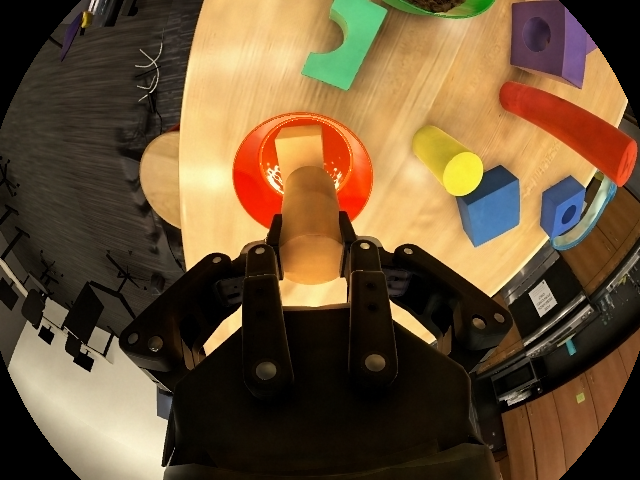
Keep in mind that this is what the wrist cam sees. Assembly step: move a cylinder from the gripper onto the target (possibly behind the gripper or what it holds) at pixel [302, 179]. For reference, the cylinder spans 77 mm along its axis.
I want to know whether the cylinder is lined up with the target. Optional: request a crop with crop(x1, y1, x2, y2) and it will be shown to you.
crop(210, 60, 440, 290)
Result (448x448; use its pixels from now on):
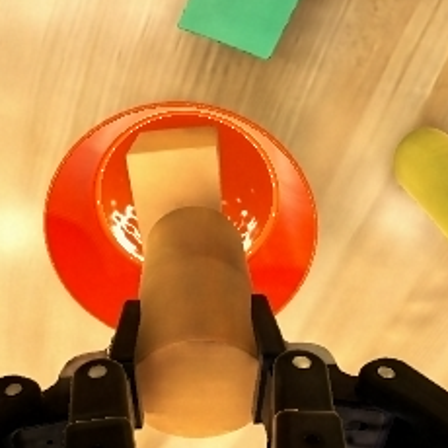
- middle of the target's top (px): (180, 232)
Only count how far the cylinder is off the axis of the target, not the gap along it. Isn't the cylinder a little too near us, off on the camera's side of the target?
Yes
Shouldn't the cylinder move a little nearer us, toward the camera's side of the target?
No
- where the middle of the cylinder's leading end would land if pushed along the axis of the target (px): (197, 223)
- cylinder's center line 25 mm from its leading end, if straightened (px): (191, 284)
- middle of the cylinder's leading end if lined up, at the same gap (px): (176, 259)
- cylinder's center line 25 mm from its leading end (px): (196, 284)
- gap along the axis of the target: 23.7 mm
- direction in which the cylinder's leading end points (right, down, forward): [-0.06, -0.66, 0.75]
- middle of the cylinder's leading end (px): (194, 249)
